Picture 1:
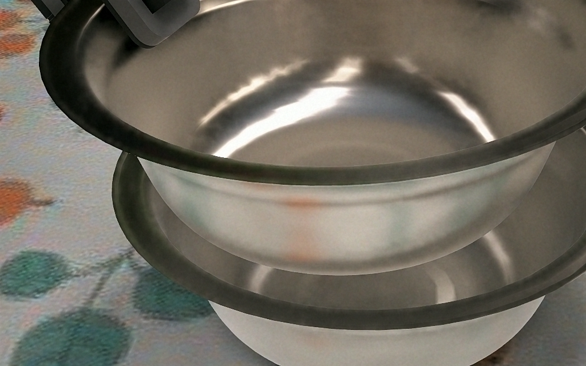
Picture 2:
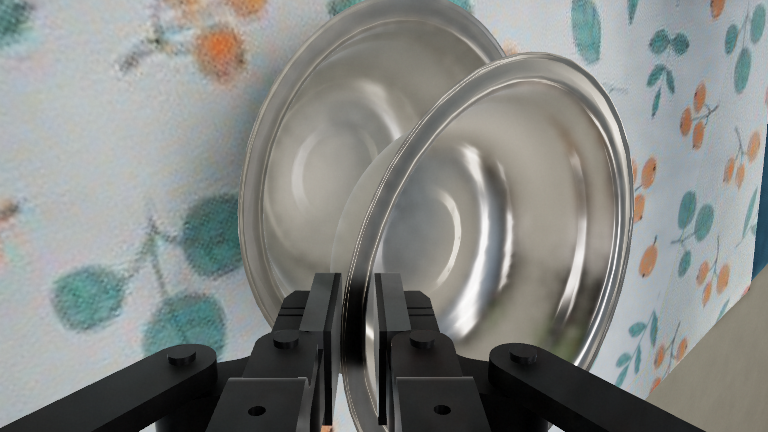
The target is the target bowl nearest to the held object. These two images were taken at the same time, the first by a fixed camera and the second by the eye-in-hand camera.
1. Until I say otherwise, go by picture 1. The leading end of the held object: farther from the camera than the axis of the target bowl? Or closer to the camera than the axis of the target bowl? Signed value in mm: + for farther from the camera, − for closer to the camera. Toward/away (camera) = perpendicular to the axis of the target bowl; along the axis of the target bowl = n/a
-16.7
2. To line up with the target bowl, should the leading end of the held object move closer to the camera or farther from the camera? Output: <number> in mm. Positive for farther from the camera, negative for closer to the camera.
16.7
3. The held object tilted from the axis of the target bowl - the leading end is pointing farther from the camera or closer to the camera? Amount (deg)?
0 degrees
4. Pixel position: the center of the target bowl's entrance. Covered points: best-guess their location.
[372, 161]
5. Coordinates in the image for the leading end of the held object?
[345, 188]
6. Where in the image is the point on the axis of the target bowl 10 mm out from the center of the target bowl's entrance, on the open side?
[371, 128]
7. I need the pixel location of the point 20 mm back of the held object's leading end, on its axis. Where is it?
[342, 117]
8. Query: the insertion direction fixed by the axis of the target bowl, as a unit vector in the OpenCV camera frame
[0.05, 0.84, 0.54]
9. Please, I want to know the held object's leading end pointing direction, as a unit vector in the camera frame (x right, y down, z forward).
[0.05, 0.84, 0.55]
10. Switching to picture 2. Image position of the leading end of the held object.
[417, 244]
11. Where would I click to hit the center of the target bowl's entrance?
[411, 194]
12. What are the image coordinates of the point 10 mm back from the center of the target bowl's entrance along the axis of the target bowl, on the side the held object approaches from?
[431, 199]
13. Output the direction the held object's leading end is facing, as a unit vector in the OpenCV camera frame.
[-0.65, -0.21, 0.73]
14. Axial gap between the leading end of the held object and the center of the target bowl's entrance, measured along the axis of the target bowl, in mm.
3.0 mm
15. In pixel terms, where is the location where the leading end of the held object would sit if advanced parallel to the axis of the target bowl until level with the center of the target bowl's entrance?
[411, 242]
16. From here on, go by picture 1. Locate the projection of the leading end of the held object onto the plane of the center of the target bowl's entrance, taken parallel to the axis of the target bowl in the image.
[345, 198]
